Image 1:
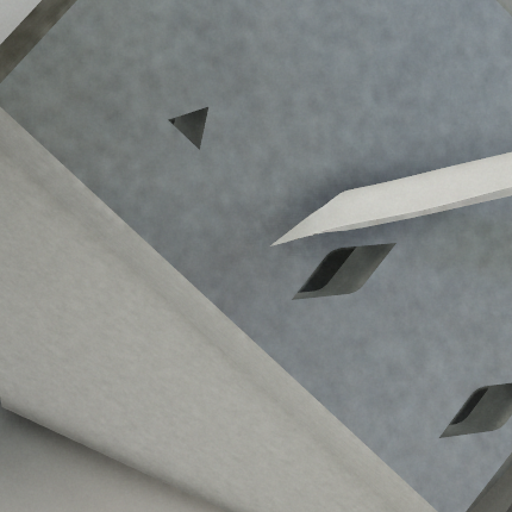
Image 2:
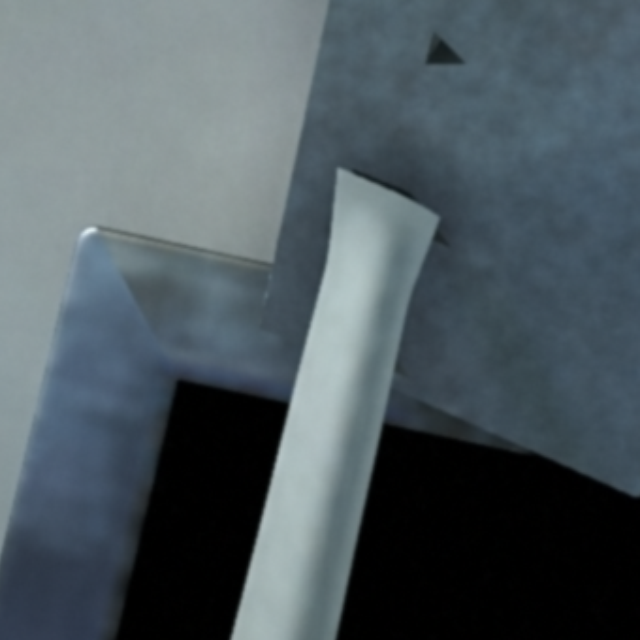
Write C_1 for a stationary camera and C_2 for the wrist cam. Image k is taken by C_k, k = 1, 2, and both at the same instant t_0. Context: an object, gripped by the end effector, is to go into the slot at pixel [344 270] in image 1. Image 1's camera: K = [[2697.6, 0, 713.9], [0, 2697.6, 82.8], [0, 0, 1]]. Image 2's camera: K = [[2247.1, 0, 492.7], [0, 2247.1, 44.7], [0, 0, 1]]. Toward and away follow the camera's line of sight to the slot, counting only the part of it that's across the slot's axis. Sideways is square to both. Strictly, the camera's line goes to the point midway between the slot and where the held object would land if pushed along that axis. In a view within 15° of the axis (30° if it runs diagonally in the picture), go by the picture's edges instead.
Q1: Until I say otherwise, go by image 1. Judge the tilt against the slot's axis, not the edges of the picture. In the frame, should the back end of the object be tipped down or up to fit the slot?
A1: down
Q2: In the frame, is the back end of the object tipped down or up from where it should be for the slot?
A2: up
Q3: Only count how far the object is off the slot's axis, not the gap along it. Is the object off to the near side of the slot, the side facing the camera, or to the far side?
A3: near
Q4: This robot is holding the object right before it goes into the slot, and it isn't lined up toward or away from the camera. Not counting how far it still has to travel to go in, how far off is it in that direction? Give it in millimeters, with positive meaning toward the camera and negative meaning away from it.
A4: +7.6 mm
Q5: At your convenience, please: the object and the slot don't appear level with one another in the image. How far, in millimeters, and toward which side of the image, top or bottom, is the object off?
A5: Toward the top, 6.0 mm
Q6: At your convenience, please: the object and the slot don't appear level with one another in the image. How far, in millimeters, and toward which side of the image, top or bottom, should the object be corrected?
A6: Toward the bottom, 6.0 mm
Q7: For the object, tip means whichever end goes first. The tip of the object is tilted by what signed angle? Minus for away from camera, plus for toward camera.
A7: +11.1°
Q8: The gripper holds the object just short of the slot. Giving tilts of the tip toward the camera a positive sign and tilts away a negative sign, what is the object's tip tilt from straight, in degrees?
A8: +11.1°
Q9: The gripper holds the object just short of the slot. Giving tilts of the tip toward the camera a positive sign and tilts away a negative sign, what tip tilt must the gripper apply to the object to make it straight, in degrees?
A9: -11.1°
